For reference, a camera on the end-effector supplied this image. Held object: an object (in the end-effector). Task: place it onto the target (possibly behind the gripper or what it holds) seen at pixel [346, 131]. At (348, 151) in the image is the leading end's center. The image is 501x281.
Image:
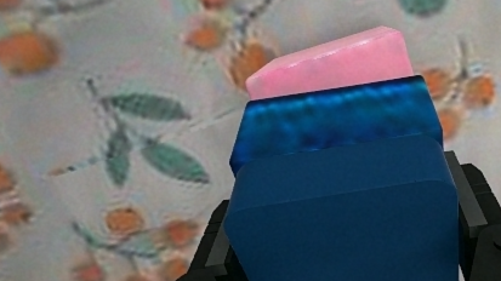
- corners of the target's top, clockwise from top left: (241, 80), (401, 31), (444, 179), (294, 226)
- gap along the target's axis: 15.1 mm
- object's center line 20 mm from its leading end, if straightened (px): (349, 171)
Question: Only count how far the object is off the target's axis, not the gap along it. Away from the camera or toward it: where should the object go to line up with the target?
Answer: Toward it
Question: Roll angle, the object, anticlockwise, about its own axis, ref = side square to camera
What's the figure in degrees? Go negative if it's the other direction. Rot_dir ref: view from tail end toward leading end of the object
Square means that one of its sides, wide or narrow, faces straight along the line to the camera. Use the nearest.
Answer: 6
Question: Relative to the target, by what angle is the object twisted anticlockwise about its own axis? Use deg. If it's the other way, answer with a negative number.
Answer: -8
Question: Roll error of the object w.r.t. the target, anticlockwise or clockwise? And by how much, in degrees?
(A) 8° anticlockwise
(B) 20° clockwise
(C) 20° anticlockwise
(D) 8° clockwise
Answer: D
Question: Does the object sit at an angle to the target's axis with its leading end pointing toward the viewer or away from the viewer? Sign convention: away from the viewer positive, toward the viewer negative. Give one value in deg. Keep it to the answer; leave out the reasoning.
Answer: -21
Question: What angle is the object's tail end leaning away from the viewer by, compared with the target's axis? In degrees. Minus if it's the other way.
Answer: 21
